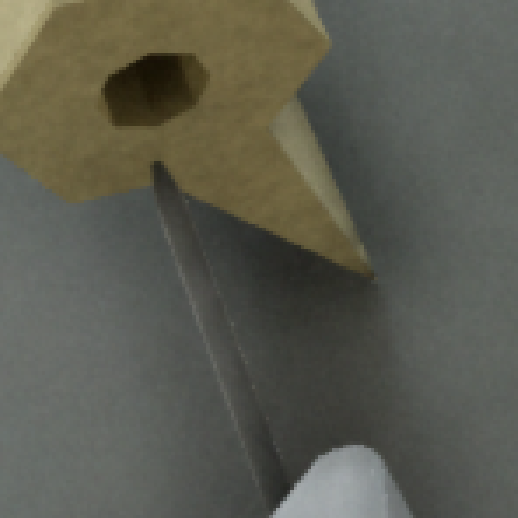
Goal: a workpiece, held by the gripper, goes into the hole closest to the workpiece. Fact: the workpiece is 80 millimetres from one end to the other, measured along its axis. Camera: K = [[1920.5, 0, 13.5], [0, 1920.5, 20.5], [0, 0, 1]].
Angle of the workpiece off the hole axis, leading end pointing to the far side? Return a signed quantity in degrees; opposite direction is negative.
-14

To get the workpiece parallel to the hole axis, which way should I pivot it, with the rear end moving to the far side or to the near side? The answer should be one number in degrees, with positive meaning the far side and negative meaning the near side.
-14

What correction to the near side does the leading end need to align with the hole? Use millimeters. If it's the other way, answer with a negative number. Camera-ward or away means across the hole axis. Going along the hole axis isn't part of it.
4.9

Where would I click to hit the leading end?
(156, 162)

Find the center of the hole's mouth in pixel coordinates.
(153, 90)

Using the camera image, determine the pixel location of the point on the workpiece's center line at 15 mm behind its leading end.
(227, 358)

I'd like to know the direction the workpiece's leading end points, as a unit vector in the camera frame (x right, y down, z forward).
[-0.29, -0.86, 0.43]

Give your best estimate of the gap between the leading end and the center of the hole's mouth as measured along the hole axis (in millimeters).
2.4

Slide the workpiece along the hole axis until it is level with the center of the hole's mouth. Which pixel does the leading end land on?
(146, 136)

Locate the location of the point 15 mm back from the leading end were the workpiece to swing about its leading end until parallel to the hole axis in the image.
(220, 338)

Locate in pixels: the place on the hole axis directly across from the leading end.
(163, 116)
